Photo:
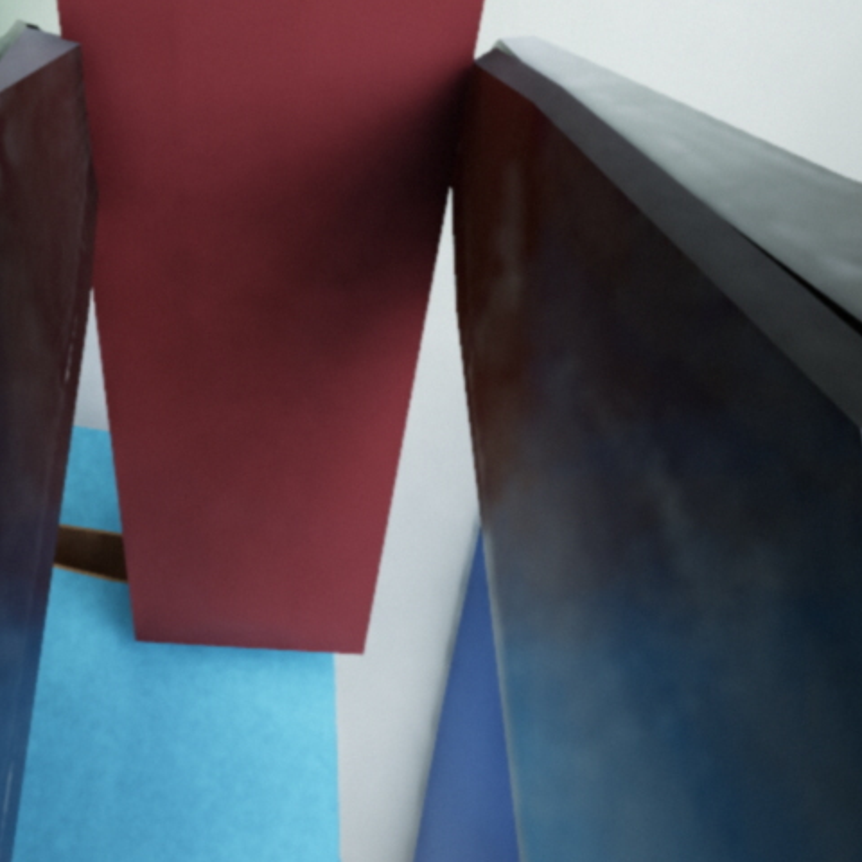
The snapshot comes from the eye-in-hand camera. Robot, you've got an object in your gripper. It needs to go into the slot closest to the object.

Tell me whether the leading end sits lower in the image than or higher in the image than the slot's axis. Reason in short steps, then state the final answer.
Leading end at (249, 633), slot at (160, 563)
Gap along the axis ≈ 5.7 mm
Pushed straight in, it lands at (237, 650)
Its miss has a component of 79.7 px toward the bottom of the picture
Scale that way ≈ 7.6 px/mm
Offset = 79.7 / 7.6 = 10.5 mm
Answer: Lower
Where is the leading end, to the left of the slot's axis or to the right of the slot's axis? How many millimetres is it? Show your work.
Leading end at (249, 633), slot at (160, 563)
Gap along the axis ≈ 5.7 mm
Pushed straight in, it lands at (237, 650)
Its miss has a component of 76.9 px right
Scale that way ≈ 7.71 px/mm
Offset = 76.9 / 7.71 = 10.0 mm
Answer: Right, 10.0 mm
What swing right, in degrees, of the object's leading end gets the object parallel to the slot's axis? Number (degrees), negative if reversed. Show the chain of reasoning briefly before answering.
Leading end at (249, 633)
50 mm back along its center line: (252, 372)
If it were straight, that would be at (403, 429)
The difference has a component of 140.7 px left
At about 10.64 px/mm, that's 140.7 / 10.64 = 13.2 mm
Its tail end leans asin(13.2 / 50) = 15° that way, so its leading end points right
Answer: -15
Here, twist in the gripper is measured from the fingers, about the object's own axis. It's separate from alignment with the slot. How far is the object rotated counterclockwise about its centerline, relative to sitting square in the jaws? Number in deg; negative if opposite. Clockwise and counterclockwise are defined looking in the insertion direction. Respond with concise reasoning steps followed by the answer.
Across its leading end, its midline runs from (137, 627) to (363, 640)
Square in the fingers, that would run from (137, 630) to (363, 637)
So it's rolled about 2° clockwise
Answer: -2
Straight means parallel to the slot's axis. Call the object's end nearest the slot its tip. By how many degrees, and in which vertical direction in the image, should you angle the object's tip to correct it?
6° up
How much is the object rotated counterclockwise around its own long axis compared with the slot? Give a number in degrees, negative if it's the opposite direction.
-2
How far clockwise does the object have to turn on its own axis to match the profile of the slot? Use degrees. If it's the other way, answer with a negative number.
-2
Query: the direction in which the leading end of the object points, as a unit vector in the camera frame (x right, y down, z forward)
[0.02, 0.70, 0.72]
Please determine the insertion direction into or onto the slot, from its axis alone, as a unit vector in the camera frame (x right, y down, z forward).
[-0.25, 0.60, 0.76]
